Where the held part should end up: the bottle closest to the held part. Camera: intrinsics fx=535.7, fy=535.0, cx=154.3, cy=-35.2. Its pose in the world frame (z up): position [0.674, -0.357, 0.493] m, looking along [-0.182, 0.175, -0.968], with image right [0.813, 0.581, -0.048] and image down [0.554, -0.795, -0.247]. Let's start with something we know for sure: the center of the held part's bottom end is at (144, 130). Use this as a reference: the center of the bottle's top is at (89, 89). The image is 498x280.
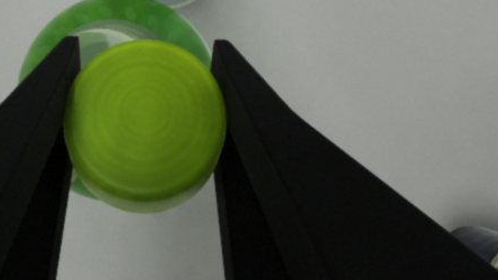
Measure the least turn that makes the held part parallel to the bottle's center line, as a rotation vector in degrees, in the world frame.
[18, 8, 0]
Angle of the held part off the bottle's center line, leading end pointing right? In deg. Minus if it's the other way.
-4
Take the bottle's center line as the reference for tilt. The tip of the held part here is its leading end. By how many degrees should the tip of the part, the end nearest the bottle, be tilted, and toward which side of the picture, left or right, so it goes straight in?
4° to the right
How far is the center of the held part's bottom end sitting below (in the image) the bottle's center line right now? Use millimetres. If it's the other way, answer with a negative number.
+8
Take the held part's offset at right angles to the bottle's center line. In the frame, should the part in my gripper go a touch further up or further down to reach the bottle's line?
up
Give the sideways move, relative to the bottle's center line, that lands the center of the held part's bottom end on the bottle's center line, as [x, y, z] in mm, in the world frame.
[-15.3, -1.0, 0.0]
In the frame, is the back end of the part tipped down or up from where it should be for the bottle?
up
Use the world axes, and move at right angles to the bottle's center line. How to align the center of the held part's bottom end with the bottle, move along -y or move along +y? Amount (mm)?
-y, 1 mm
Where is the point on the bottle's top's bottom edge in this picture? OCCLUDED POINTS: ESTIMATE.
(88, 151)
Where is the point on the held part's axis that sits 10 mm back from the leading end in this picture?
(145, 114)
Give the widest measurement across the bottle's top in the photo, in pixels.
119 px
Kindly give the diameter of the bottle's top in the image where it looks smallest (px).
113 px
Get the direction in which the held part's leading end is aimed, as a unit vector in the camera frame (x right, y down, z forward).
[-0.02, 0.55, 0.84]
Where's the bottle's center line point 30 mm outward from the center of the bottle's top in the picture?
(60, 85)
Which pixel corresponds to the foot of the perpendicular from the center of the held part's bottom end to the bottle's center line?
(80, 88)
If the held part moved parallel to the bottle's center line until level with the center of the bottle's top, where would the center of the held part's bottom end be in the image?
(148, 127)
